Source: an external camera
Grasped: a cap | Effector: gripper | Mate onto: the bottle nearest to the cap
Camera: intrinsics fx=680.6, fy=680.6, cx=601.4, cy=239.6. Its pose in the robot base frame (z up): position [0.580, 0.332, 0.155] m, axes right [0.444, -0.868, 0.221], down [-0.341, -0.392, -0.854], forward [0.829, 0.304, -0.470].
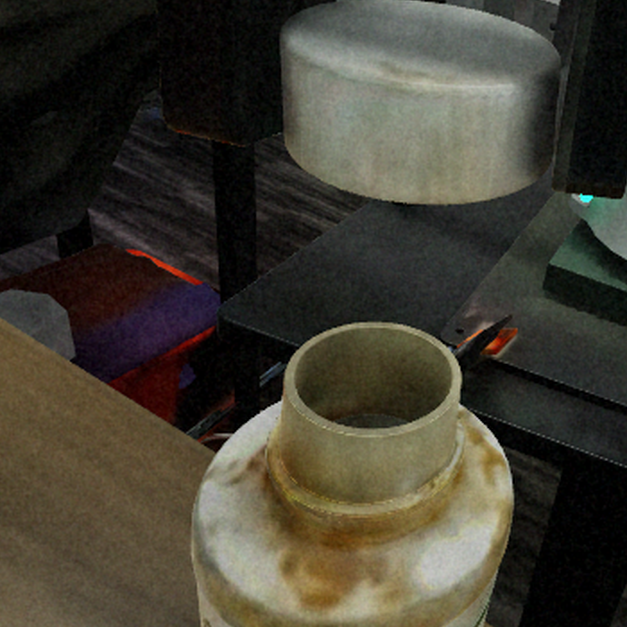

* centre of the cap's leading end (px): [425, 142]
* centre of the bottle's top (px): [376, 372]
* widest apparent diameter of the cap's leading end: 267 px
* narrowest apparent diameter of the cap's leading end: 113 px
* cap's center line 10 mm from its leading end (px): [428, 49]
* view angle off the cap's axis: 65°
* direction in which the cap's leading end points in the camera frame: [-0.17, 0.83, 0.53]
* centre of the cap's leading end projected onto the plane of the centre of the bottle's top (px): [400, 372]

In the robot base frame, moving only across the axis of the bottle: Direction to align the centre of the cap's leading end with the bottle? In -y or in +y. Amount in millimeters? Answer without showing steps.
2.2 mm +y

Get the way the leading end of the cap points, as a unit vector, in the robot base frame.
[0.08, -0.02, -1.00]

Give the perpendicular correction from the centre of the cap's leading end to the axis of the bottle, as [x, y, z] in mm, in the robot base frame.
[-1.8, 2.2, 0.0]

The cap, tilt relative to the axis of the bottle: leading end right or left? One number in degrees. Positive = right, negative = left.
+4

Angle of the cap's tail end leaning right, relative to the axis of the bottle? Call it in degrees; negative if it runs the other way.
-4

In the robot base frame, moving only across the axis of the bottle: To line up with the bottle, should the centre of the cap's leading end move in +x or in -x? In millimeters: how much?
1.8 mm -x

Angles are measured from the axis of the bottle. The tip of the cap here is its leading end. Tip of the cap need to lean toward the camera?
Yes

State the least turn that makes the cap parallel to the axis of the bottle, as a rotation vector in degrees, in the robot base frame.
[1, 4, 0]
